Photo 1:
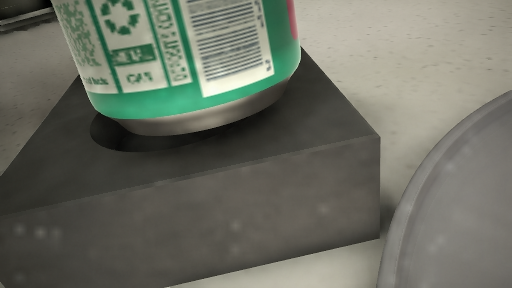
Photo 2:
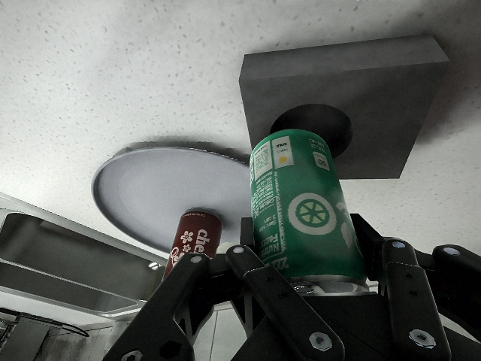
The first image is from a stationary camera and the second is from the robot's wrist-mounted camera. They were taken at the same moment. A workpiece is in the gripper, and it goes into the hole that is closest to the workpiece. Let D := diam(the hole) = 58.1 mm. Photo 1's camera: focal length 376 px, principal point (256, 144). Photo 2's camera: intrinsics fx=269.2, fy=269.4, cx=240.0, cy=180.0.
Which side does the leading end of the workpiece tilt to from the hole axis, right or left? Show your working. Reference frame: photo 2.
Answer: Leading end at (287, 152)
50 mm back along its center line: (297, 208)
If it were straight, that would be at (286, 209)
The difference has a component of 10.1 px right
At about 1.62 px/mm, that's 10.1 / 1.62 = 6.2 mm
Its back end leans asin(6.2 / 50) = 7° that way, so its leading end points left
Final answer: left

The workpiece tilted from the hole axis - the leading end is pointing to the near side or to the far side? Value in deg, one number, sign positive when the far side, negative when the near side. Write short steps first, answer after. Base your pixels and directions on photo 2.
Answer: If it were straight, the workpiece would be seen about 45° from end-on
It's seen about 45° from end-on
Its back end leans 45 - 45 = 0°
Final answer: 0

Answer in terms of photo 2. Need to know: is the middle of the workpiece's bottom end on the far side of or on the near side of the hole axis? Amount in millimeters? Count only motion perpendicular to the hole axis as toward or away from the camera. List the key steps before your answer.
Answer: Photo 2: leading end at (287, 152), hole at (309, 137)
Photo 1: leading end at (205, 102), hole at (180, 102)
Let g be the gap along the axis, d the offset away from photo 2's camera, and s the offset to the right in photo 2
s ≈ -15.9 mm
In photo 2 it looks 9.4 mm out along the axis: 0.67 g + 0.74 d + 0.04 s = 9.4
In photo 1 it looks -1.9 mm out along the axis: 0.92 g - 0.05 d + 0.38 s = -1.9
Solving: g = 5.0 mm, d = 9.0 mm
Final answer: 9.0 mm to the far side
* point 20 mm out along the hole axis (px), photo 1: (162, 42)
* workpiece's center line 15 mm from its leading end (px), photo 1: (192, 50)
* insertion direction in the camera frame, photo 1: [0.16, 0.84, 0.52]
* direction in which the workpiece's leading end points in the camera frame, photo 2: [0.00, -0.76, 0.65]
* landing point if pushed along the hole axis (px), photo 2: (287, 148)
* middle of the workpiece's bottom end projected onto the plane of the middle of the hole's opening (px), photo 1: (209, 117)

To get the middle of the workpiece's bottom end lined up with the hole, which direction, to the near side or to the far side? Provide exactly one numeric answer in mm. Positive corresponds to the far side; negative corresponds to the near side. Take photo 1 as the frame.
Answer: 16.8
